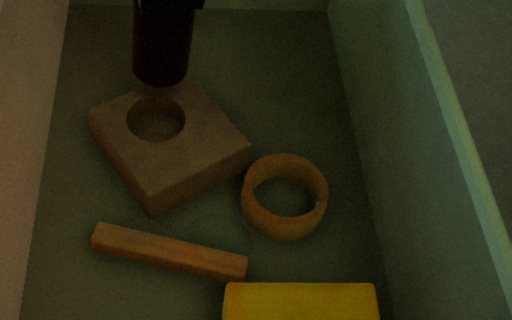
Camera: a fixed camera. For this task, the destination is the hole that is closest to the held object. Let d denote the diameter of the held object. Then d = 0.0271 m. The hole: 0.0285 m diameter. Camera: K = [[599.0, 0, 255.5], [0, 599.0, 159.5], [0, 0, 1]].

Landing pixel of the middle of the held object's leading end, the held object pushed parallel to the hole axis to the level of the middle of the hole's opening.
(160, 93)
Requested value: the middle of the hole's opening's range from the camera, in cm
29.5 cm
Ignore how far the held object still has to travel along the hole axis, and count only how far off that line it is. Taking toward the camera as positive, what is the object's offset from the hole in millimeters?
-16.5 mm
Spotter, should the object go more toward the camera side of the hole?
Yes
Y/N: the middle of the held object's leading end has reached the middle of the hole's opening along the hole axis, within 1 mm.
no
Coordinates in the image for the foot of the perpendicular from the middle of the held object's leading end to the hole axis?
(154, 92)
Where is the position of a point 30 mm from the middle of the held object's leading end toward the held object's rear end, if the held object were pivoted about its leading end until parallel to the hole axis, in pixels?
(158, 17)
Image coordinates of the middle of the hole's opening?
(156, 118)
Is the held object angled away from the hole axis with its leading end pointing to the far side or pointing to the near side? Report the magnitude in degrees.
far side, 1°
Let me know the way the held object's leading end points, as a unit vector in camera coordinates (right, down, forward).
[-0.18, 0.58, 0.80]
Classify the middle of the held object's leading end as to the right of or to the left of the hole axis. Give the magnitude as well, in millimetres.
right, 2.6 mm
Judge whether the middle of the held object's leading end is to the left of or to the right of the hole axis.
right
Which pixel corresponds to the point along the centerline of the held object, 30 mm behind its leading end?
(163, 18)
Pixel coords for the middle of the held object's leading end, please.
(159, 66)
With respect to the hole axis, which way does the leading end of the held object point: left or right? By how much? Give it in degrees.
left, 4°
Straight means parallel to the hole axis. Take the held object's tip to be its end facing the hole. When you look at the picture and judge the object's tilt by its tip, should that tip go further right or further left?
The tip should go further right.
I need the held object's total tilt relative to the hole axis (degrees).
4°
